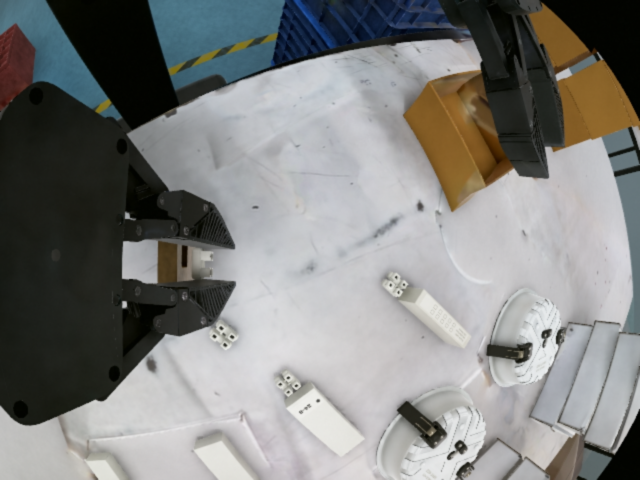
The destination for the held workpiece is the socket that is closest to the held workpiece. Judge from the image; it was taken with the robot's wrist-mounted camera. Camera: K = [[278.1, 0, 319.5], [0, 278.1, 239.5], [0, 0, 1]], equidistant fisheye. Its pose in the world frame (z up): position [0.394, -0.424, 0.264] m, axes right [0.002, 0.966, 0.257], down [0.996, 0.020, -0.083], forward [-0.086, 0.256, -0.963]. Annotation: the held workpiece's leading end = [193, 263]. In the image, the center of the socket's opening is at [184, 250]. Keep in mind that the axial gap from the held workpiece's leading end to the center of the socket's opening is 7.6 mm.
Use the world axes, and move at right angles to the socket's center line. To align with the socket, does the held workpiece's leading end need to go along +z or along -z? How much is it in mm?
Unclear from this view: probably between 13.0 mm -z and 1.0 mm +z. I'd look again from closer, or from another side.
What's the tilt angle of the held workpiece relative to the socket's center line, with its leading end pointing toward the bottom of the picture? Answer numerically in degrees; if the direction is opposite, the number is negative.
-1
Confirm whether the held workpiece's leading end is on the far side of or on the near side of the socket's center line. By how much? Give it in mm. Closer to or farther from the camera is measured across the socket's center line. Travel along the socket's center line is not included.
Hard to tell from this view: probably between 13.0 mm to the near side and 2.0 mm to the far side. I'd look again from closer, or from another side.
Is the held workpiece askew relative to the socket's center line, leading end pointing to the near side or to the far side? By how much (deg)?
0°
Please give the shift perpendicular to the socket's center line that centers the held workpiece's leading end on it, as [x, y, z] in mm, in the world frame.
[-9.5, 0.0, -3.2]
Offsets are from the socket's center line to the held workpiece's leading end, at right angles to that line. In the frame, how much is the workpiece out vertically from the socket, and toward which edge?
9.5 mm, toward the bottom edge
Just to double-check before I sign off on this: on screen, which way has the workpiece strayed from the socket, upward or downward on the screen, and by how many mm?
Downward, 9.5 mm
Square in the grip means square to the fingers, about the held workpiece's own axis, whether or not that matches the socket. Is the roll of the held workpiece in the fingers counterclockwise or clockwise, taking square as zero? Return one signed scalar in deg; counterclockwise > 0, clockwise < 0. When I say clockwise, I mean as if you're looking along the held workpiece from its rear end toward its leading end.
0
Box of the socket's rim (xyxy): [181, 232, 188, 267]
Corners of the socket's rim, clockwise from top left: [182, 232], [188, 235], [187, 267], [181, 267]
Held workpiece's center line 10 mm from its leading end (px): [206, 264]
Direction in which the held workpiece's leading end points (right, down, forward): [-0.97, -0.03, -0.25]
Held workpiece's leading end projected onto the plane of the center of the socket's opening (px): [183, 263]
